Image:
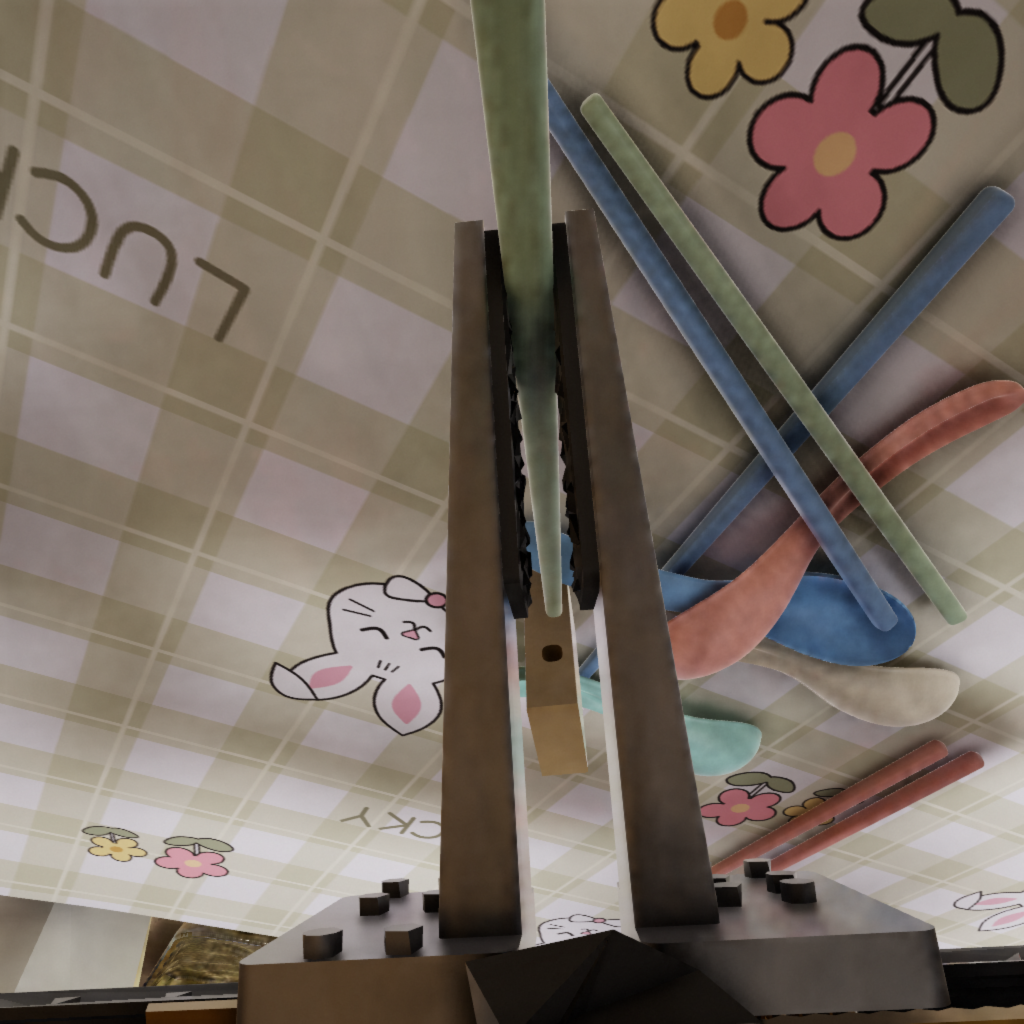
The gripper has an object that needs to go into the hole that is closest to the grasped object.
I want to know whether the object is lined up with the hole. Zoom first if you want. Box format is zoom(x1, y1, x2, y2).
zoom(480, 520, 630, 670)
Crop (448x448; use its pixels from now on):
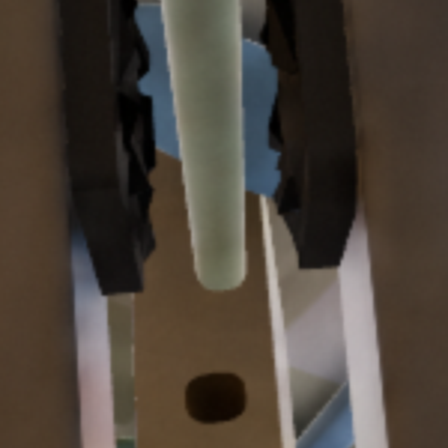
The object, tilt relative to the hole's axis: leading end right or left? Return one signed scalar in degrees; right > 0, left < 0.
-2
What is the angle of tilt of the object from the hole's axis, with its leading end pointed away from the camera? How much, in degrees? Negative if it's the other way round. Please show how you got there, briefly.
If it were straight, the object would be seen about 41° from end-on
It's seen about 20° from end-on
Its tail end leans 41 - 20 = 21° towards the camera, so its leading end points away from the camera
So: +21
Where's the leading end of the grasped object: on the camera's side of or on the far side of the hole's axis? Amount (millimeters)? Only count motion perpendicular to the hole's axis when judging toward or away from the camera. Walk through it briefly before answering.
Leading end at (220,270), hole at (215,397)
Gap along the axis ≈ 17.7 mm
Pushed straight in, it lands at (239,380)
Its miss has a component of 13.3 px away from the camera
Scale that way ≈ 7.67 px/mm
Offset = 13.3 / 7.67 = 1.7 mm
So: far side, 1.7 mm
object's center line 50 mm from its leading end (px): (204,53)
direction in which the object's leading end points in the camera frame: [0.08, 0.46, 0.88]
